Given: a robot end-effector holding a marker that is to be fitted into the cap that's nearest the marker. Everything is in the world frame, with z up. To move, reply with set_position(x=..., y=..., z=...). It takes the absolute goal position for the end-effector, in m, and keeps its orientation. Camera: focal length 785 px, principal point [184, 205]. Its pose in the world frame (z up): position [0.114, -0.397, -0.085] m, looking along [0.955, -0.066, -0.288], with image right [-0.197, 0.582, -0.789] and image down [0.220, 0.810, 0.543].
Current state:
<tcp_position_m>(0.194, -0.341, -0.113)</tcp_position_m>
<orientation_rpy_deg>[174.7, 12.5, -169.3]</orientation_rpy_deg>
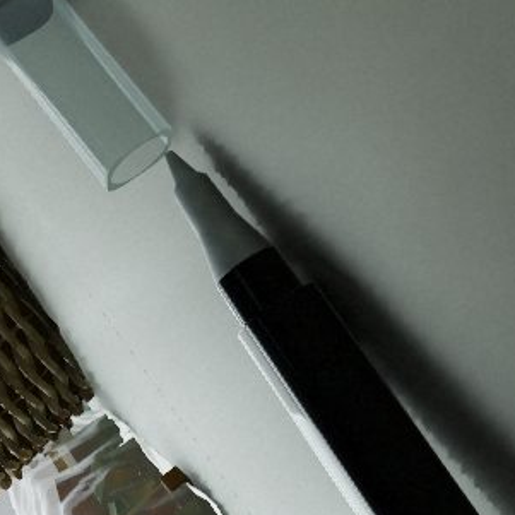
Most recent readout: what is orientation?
[174.7, 12.5, -169.3]
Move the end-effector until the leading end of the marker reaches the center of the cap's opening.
set_position(x=0.197, y=-0.342, z=-0.110)
